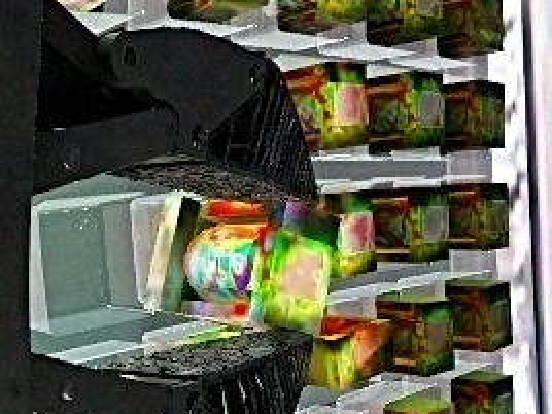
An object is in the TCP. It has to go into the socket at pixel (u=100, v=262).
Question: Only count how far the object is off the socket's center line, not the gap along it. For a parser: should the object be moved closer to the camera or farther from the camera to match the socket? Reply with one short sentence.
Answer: It should be moved closer to the camera.

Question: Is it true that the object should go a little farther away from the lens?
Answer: No

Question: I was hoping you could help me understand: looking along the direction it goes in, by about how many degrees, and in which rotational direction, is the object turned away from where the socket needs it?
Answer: 20° clockwise

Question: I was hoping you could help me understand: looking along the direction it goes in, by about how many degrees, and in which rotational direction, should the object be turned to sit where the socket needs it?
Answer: 20° counterclockwise

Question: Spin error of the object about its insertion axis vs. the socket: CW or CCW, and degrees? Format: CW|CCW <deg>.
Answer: CW 20
